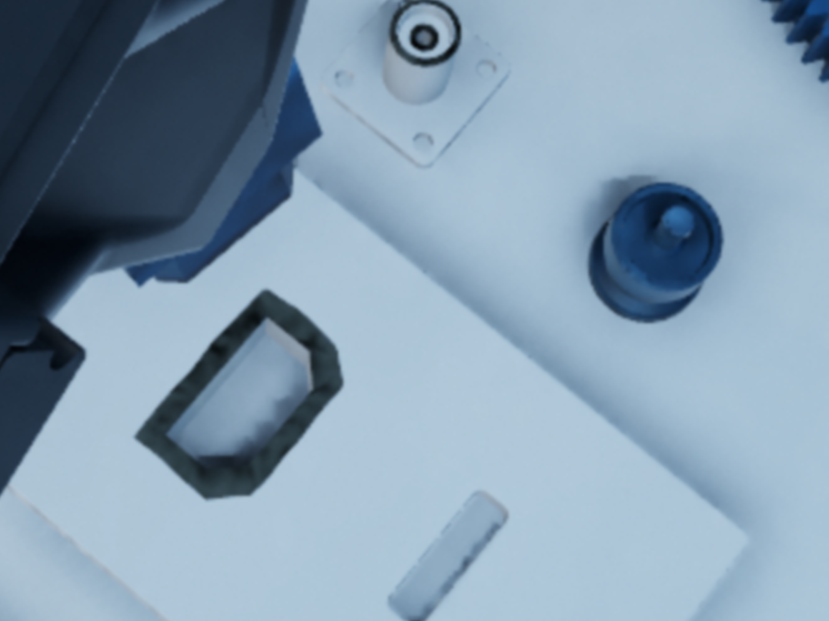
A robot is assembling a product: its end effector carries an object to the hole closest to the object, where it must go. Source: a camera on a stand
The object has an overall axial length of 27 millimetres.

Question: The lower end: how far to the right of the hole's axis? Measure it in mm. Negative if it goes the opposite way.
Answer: -3.5
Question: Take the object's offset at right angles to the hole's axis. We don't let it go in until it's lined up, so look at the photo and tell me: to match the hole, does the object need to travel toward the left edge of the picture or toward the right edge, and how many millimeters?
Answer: Toward the right edge, 3.5 mm
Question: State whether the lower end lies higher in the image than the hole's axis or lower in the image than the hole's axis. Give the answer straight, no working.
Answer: Higher
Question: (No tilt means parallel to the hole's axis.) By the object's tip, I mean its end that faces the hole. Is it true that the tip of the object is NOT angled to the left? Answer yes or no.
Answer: yes
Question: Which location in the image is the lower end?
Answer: (213, 210)
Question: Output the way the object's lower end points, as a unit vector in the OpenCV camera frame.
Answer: [0.13, 0.35, 0.93]
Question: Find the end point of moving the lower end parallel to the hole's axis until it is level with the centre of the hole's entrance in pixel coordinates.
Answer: (219, 323)
